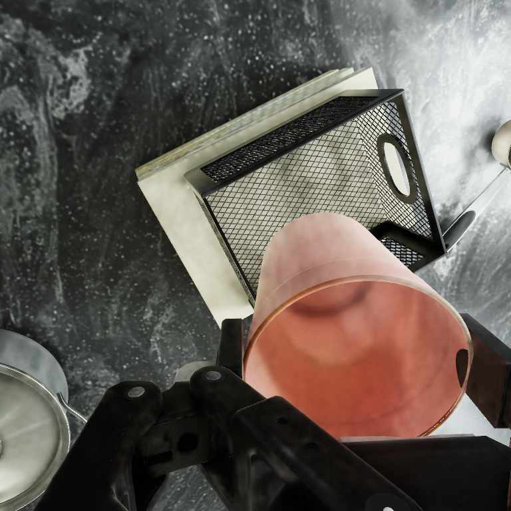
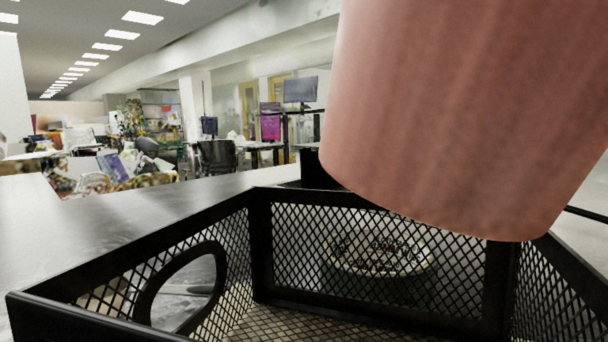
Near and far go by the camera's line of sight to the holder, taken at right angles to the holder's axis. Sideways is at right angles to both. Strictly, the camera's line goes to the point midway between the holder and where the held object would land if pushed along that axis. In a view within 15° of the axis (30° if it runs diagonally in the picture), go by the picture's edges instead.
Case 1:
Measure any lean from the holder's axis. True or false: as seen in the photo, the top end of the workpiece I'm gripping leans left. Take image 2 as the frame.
False

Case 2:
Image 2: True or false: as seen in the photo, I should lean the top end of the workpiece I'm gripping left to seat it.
True

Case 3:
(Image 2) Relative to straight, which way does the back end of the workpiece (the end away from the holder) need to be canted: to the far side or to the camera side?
Far side

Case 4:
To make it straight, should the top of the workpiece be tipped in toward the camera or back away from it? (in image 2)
It should be tipped 3 degrees back away from the camera.

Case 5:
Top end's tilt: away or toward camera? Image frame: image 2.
toward

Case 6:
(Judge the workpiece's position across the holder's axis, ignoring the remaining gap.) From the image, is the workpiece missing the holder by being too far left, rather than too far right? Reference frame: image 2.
No

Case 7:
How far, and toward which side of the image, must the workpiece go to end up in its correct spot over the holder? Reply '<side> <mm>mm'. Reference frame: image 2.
left 20mm
